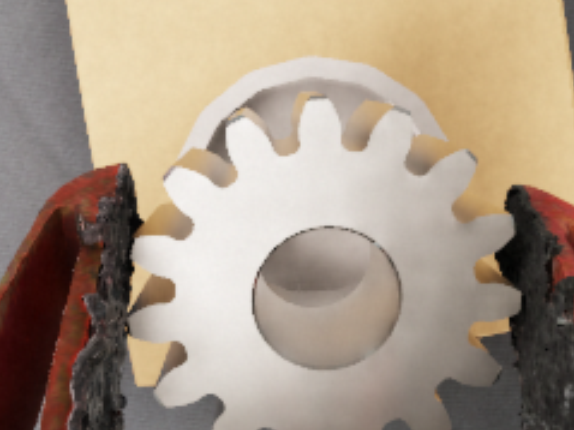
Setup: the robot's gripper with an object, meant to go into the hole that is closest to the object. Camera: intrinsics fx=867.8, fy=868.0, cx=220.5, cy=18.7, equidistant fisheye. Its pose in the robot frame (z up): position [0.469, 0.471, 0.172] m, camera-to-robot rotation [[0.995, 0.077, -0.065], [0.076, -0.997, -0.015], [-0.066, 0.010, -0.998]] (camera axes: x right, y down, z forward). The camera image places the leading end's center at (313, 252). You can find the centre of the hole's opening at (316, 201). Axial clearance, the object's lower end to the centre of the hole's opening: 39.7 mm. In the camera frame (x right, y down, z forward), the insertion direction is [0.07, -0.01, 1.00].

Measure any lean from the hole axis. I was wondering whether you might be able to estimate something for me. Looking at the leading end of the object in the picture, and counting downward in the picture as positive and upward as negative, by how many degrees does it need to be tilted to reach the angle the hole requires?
-5°
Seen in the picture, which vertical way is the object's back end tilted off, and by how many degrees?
Up, 5°
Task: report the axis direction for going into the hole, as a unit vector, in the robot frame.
[0.00, 0.00, -1.00]
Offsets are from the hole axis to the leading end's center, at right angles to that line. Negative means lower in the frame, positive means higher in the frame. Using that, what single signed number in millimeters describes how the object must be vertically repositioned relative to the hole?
-2.0 mm
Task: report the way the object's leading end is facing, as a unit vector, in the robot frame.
[-0.01, -0.08, -1.00]
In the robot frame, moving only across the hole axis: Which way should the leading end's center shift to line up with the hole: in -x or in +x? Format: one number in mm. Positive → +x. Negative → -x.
2.2
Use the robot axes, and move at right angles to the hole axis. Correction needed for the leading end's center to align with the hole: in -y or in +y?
-y
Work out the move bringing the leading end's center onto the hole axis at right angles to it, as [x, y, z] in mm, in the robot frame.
[2.2, -1.8, 0.0]
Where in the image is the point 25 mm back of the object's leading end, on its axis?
(327, 299)
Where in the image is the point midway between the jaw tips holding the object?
(320, 224)
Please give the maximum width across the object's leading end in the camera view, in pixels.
317 px
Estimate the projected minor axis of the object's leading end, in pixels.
306 px
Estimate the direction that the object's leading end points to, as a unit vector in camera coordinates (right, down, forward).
[0.05, 0.07, 1.00]
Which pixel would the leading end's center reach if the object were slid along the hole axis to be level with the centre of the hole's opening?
(304, 190)
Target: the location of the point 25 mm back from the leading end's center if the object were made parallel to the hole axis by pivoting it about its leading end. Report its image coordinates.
(322, 317)
